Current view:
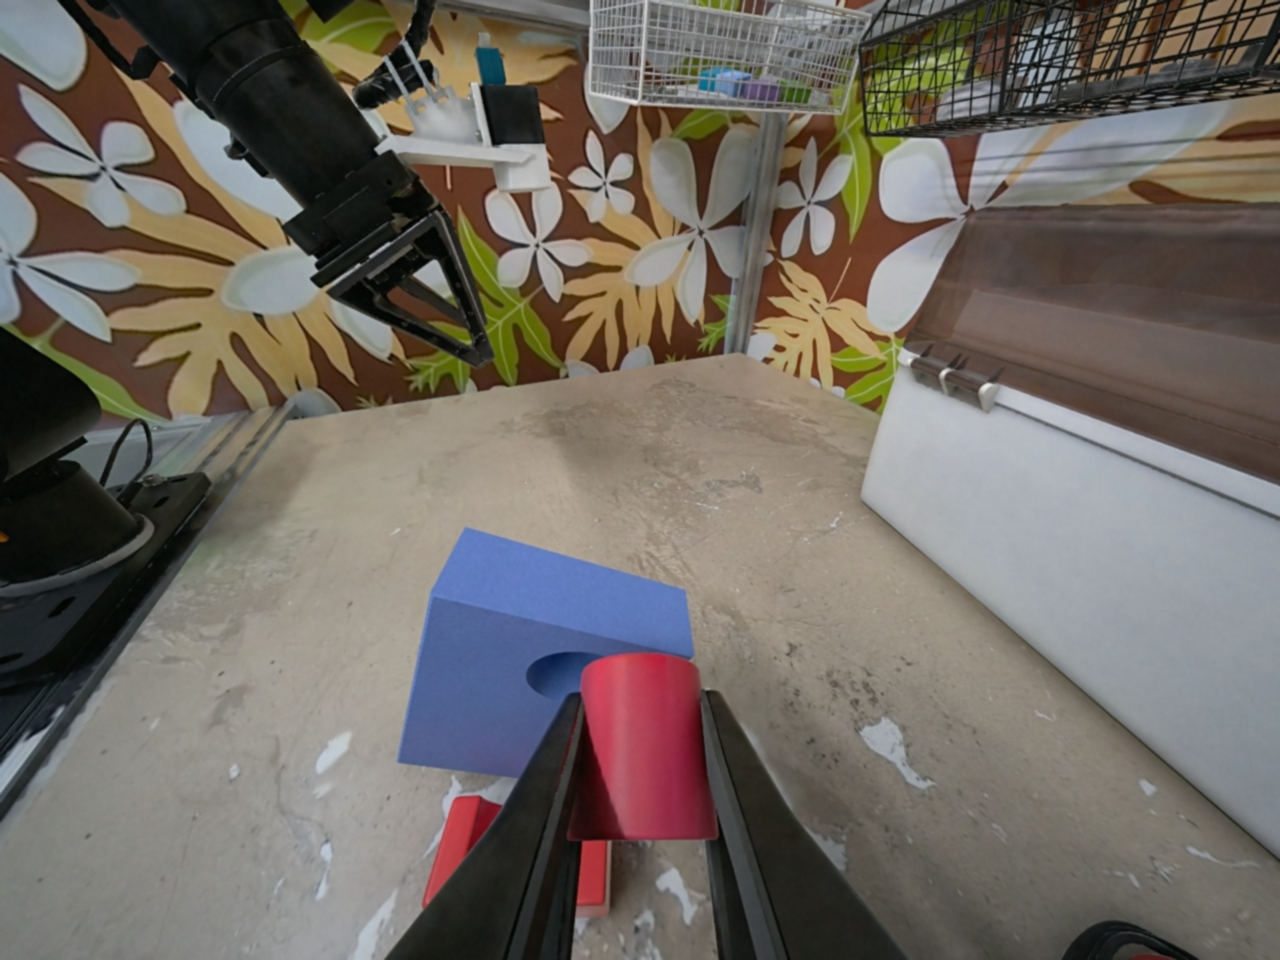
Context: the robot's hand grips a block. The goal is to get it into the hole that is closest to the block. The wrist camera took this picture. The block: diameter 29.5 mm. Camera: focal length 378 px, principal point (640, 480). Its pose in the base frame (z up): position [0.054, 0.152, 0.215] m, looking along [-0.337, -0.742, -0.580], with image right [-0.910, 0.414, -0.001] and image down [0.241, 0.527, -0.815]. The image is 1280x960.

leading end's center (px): (641, 672)
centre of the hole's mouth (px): (577, 679)
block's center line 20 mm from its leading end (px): (642, 773)
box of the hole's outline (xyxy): [525, 651, 628, 703]
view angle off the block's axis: 73°
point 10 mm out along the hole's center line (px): (573, 714)
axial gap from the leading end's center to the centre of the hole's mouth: 11.3 mm
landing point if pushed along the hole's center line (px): (640, 631)

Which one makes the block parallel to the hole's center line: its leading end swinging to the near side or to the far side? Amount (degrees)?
11° to the far side

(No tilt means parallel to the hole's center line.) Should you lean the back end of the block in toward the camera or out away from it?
toward

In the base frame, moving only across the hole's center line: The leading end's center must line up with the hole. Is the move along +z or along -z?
-z

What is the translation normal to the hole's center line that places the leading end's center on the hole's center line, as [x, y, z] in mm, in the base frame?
[18.0, -7.8, -25.1]

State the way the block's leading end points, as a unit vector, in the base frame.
[-0.40, -0.90, 0.19]

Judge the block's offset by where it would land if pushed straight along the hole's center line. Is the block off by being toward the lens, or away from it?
Toward the lens, 26.6 mm.

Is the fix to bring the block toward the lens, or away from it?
Away from the lens, 26.6 mm.

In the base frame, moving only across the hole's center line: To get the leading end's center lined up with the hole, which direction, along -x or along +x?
+x
